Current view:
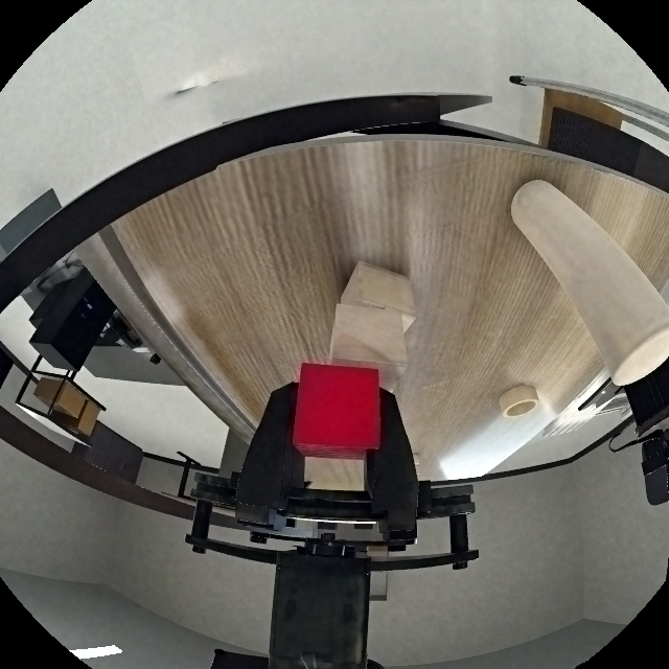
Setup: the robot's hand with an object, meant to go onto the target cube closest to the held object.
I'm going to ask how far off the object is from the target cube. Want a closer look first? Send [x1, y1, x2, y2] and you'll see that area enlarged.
[230, 280, 500, 550]
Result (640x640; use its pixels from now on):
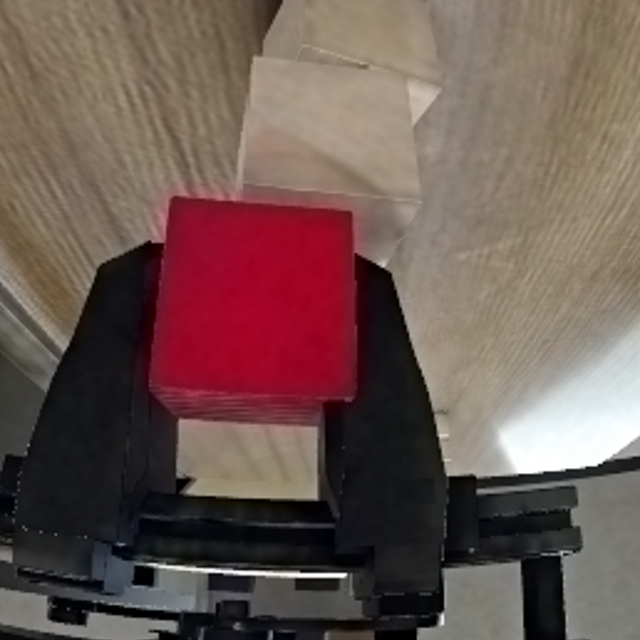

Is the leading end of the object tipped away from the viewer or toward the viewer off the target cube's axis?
Toward

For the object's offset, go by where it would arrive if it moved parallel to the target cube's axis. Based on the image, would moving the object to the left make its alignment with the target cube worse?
Yes

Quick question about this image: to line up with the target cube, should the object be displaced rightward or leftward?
It should be displaced rightward.

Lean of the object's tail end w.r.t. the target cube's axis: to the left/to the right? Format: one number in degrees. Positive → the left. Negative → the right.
-0.6

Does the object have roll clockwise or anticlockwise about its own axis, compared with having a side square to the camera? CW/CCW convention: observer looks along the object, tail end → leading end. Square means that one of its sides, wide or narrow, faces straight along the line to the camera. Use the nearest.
Clockwise

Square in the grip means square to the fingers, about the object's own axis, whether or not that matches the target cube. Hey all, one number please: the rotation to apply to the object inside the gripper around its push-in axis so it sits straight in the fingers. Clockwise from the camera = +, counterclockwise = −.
-7.5°

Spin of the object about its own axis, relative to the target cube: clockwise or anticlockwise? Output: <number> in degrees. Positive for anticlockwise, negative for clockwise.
0.6

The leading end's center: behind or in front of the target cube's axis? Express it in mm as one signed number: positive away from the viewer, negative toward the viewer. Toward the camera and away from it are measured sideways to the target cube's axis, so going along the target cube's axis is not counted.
-4.0

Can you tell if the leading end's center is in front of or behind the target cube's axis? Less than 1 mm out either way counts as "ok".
In front

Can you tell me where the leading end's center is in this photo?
[254, 240]

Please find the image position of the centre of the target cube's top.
[317, 240]

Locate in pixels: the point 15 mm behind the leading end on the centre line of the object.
[250, 324]

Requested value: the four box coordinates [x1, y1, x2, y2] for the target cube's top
[227, 183, 423, 284]

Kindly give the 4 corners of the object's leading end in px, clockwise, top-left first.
[169, 194], [355, 209], [321, 275], [172, 263]

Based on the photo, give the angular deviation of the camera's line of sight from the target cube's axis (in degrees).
59.0°

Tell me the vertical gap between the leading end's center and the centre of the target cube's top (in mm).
2.9 mm

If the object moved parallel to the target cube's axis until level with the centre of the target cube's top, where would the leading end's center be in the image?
[255, 226]
